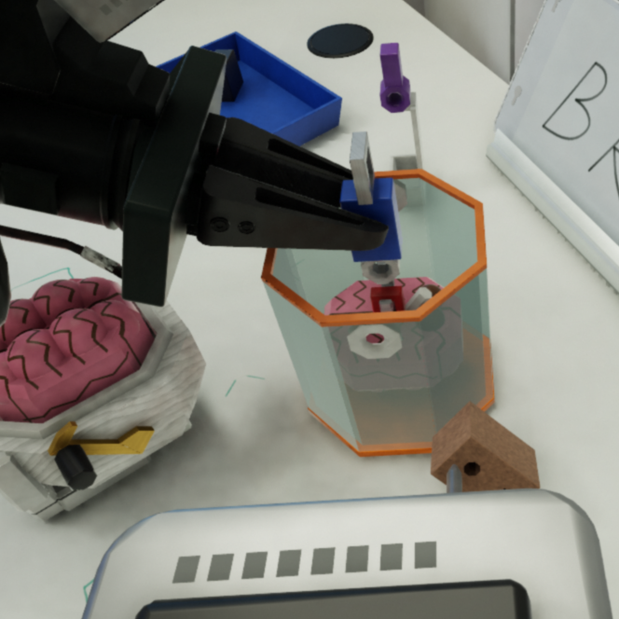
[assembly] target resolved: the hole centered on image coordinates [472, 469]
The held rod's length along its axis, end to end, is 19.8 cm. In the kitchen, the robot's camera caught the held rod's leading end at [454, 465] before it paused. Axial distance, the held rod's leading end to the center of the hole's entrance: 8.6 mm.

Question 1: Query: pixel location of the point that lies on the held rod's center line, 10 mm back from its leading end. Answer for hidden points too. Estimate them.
[454, 480]

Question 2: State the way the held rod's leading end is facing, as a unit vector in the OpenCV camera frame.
[-0.03, -0.39, 0.92]

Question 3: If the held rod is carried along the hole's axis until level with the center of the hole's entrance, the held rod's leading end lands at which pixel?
[454, 453]

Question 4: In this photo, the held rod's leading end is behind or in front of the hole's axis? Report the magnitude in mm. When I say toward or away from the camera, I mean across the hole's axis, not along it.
8 mm in front

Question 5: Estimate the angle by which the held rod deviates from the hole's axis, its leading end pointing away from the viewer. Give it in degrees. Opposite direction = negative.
2

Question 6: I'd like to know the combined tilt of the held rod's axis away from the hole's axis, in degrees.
3
